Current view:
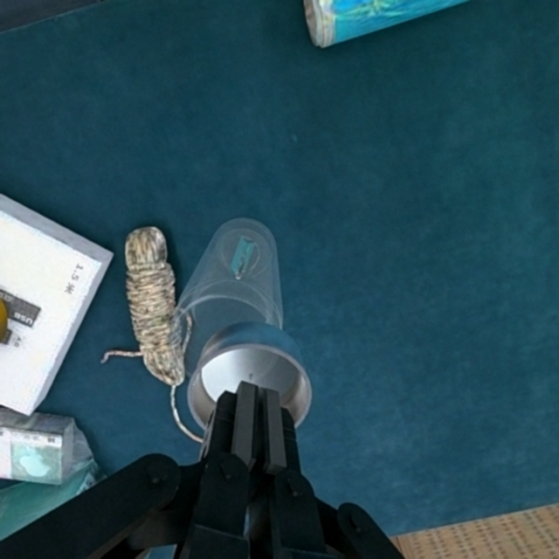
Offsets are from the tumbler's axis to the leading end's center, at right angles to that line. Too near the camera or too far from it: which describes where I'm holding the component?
Too near the camera.
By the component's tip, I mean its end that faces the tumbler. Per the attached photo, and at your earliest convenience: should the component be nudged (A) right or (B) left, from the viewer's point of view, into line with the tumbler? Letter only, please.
B
